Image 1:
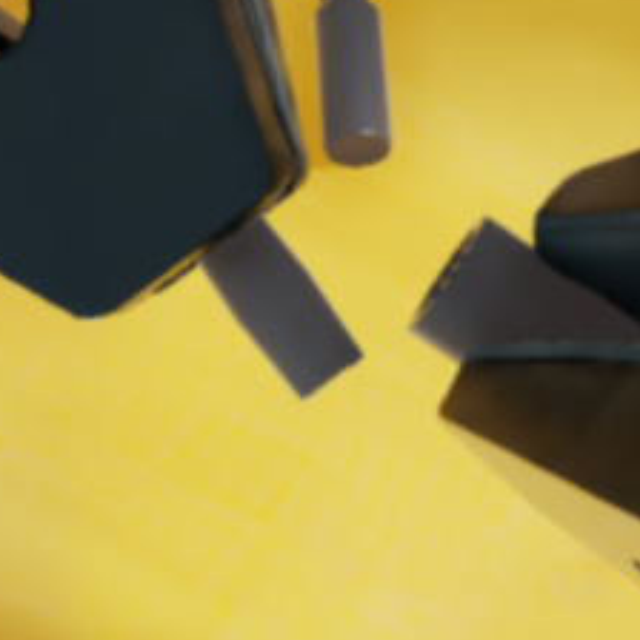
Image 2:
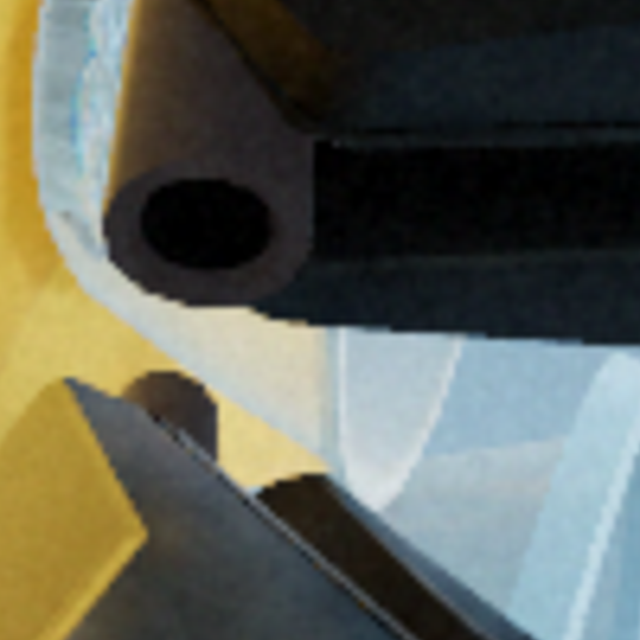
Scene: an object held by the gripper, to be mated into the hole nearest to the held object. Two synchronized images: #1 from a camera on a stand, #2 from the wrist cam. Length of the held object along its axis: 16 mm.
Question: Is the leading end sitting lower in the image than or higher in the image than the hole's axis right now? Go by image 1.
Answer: lower

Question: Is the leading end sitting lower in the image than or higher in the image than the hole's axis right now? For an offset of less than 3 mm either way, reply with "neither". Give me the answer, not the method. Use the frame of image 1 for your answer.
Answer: lower

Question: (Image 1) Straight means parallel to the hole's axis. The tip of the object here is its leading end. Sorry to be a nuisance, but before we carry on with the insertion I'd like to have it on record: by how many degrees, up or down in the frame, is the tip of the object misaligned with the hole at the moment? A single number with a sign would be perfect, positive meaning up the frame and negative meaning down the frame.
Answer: -19.5°

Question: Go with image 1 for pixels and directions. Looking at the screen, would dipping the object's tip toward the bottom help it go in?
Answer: No

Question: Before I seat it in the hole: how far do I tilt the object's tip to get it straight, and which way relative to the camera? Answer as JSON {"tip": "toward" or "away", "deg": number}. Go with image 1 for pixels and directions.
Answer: {"tip": "away", "deg": 6.3}

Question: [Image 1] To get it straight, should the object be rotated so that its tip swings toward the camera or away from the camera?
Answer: Away from the camera

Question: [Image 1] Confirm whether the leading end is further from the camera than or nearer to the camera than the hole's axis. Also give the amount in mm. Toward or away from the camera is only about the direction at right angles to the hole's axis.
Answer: nearer, 2 mm

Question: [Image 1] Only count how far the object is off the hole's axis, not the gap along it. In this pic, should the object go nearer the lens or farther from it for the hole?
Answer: Farther

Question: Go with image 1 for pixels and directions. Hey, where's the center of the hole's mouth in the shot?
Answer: (445, 272)

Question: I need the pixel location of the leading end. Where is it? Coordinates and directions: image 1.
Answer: (334, 379)

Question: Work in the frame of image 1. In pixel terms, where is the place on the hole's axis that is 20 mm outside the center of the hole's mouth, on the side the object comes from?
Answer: (164, 84)

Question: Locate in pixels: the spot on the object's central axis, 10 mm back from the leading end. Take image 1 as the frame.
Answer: (232, 242)

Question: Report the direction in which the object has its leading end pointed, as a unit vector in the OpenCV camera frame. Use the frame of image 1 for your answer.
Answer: [0.60, 0.80, -0.05]

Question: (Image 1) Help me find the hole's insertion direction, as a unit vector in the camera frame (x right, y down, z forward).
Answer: [0.83, 0.56, 0.08]

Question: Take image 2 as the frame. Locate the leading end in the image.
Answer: (165, 417)

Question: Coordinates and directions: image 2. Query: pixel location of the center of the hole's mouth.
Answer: (204, 236)

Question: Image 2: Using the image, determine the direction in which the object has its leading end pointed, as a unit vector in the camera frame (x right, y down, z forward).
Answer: [0.01, -0.31, 0.95]

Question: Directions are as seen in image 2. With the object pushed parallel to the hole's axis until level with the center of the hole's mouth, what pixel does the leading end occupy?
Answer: (169, 381)

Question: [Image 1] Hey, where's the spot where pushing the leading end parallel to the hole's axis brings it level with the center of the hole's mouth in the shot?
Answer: (363, 398)
